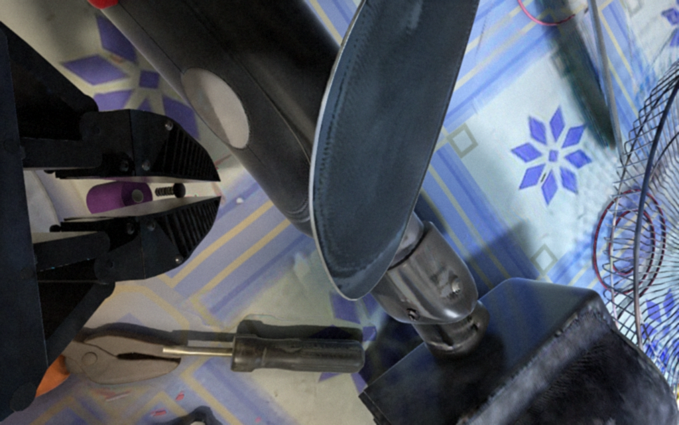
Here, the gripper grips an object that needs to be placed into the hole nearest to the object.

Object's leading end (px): (154, 192)
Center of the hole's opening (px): (137, 196)
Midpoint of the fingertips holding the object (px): (194, 189)
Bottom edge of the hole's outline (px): (139, 202)
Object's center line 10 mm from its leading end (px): (172, 190)
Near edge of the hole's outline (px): (132, 197)
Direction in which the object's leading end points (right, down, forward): [-0.98, 0.07, 0.20]
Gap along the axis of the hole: 8.1 mm
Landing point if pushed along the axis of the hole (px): (142, 194)
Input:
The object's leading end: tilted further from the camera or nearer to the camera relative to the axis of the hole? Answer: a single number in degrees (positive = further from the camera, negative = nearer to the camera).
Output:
-6.4
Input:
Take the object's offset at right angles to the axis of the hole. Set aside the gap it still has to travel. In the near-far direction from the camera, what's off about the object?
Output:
It's too far from the camera.
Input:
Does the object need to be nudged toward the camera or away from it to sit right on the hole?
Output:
Toward it
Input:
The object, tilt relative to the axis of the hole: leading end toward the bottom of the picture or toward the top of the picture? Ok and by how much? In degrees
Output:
4.4° up
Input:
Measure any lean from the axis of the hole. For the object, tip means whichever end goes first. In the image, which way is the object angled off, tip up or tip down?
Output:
Tip up
